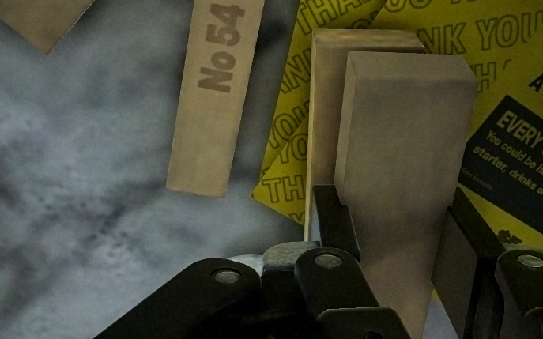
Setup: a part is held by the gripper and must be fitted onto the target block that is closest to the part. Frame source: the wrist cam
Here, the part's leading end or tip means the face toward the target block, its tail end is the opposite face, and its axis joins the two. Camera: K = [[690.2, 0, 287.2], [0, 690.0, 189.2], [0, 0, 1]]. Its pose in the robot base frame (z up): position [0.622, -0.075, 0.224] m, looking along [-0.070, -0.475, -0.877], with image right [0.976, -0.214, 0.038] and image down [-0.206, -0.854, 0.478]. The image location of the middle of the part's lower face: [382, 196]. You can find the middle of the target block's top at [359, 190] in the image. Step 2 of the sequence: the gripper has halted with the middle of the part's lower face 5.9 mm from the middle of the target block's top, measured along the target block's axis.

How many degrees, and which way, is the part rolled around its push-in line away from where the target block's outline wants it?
2° clockwise.
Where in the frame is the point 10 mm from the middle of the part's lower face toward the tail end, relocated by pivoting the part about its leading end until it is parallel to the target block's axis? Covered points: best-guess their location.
[389, 217]
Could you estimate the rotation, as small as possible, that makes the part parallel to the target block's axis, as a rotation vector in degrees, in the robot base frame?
[-4, 1, 0]
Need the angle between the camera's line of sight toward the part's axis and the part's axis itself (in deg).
35
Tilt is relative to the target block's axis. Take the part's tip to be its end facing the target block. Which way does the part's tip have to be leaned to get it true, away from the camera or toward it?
Away
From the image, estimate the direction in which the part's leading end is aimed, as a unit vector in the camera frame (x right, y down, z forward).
[-0.04, -0.54, 0.84]
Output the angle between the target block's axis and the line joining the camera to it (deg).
30
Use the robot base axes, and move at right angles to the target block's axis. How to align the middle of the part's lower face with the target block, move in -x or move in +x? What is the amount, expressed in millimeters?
5 mm -x
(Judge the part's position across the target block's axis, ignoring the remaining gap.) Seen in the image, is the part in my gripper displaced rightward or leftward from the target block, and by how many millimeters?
Rightward, 5 mm
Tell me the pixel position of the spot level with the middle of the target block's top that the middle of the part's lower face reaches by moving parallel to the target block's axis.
[378, 185]
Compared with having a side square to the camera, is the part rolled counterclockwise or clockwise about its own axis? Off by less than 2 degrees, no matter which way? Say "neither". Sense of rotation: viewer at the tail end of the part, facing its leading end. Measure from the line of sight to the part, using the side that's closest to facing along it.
clockwise
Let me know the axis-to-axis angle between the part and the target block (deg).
4
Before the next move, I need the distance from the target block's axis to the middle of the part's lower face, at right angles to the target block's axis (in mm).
5
